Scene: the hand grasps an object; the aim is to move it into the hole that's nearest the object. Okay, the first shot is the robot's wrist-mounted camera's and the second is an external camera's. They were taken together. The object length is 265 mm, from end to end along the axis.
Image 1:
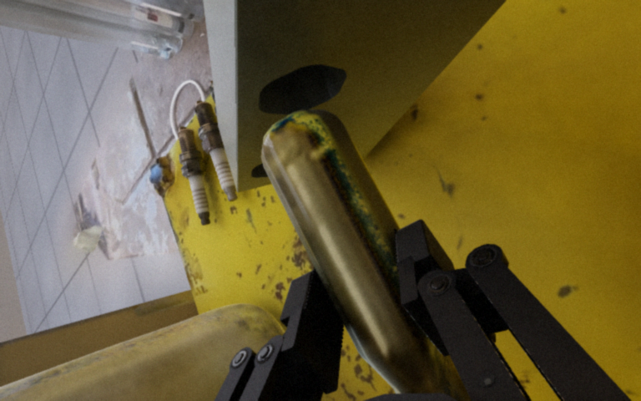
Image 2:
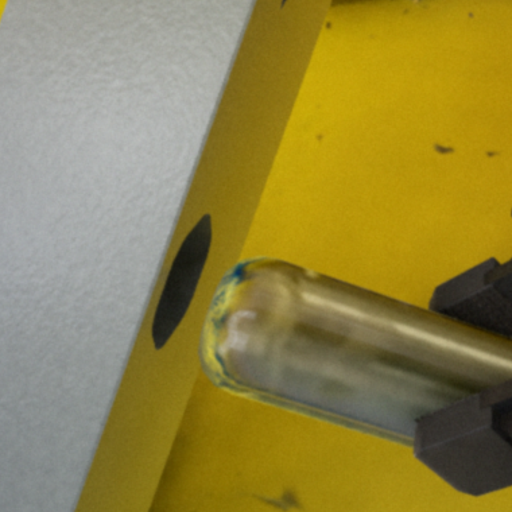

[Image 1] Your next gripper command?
Tilt the object's tail end 9° left and 2° closer to the camera, pivoting on its leading end. Shift the object 6.5 mm right and 0.9 mm closer to the camera. Then slide it straight in.
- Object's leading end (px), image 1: [290, 122]
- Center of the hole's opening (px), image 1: [302, 92]
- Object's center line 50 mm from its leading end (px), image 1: [365, 266]
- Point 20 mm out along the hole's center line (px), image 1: [321, 150]
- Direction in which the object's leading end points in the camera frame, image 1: [-0.45, -0.88, 0.14]
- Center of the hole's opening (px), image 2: [183, 281]
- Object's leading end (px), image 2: [208, 310]
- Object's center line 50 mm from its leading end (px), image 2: [443, 386]
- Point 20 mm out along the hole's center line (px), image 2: [276, 315]
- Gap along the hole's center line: 7.8 mm
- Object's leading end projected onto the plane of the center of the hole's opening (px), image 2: [171, 296]
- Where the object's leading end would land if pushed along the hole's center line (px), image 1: [283, 100]
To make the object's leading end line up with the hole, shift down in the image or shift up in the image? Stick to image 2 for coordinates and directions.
Up
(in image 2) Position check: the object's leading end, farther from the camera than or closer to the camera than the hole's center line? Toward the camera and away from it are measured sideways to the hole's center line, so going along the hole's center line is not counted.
Closer
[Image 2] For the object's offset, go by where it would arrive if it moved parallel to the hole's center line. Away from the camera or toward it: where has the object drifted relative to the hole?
Toward it
